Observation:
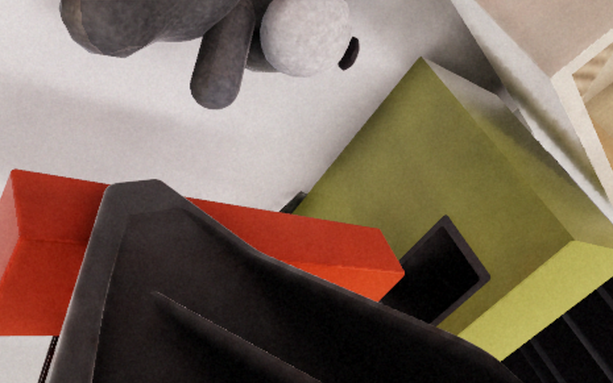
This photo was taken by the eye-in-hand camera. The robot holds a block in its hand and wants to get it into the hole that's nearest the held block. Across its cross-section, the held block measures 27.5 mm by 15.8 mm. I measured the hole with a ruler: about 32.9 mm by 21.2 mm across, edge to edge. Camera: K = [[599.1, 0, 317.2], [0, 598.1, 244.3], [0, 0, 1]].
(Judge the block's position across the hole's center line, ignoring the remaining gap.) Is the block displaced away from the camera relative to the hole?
No
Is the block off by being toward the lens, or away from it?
Toward the lens, 1.6 mm.
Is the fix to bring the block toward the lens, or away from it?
Away from the lens, 1.6 mm.
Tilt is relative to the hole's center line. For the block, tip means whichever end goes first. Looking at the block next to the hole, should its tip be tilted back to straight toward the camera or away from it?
Its tip should be tilted back away from the camera.
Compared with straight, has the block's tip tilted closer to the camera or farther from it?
Closer to the camera.
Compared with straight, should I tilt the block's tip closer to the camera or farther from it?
Farther from the camera.
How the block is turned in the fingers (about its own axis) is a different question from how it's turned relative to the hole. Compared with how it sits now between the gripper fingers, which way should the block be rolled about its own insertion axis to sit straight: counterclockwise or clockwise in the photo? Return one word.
counterclockwise
